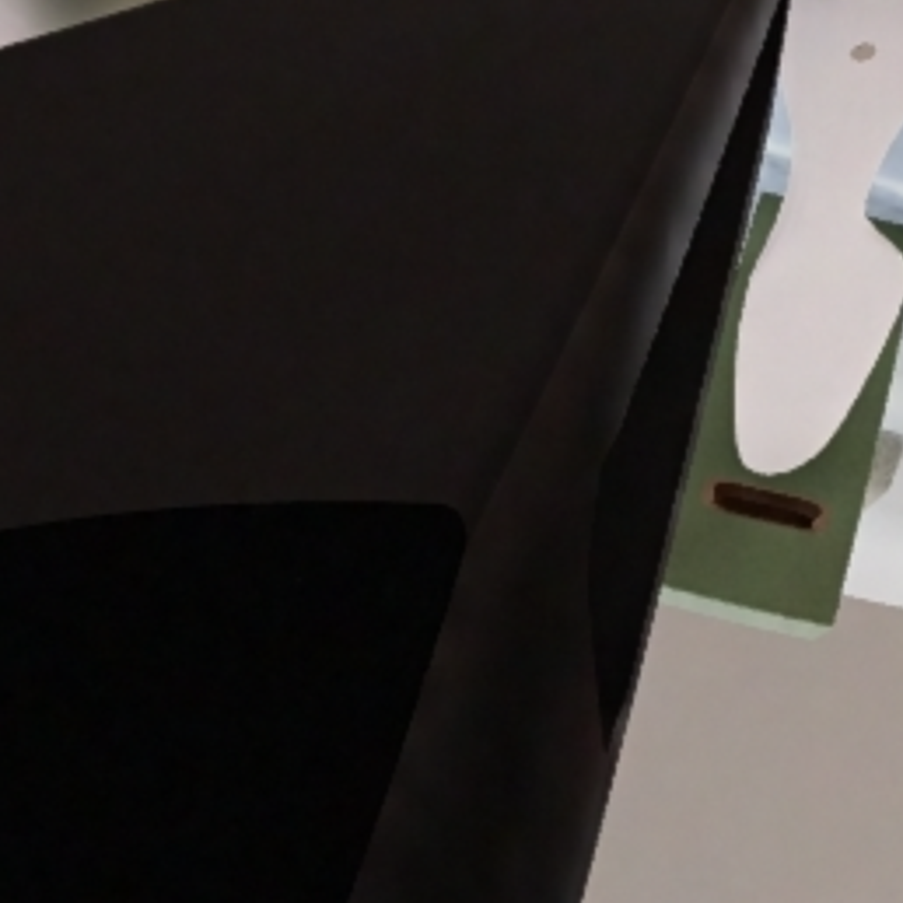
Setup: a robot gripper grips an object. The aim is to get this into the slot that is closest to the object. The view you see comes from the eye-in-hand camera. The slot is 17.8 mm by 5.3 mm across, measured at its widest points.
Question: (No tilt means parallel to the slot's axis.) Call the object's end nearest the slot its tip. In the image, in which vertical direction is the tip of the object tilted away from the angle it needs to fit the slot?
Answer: Down

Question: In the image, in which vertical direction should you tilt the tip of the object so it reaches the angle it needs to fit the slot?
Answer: Up

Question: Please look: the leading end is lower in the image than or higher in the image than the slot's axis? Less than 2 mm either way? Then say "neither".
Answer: Higher

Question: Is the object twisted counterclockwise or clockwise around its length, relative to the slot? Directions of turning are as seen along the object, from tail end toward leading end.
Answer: Counterclockwise

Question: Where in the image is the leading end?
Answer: [776, 470]

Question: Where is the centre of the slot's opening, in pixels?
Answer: [766, 505]

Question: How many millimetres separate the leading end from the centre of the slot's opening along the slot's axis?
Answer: Hard to tell when looking along the axis: about 0 to 21 mm. A look from the side would settle it.

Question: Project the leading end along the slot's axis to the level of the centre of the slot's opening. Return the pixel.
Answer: [772, 482]

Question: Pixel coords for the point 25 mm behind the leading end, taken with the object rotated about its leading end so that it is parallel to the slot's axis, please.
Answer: [790, 435]
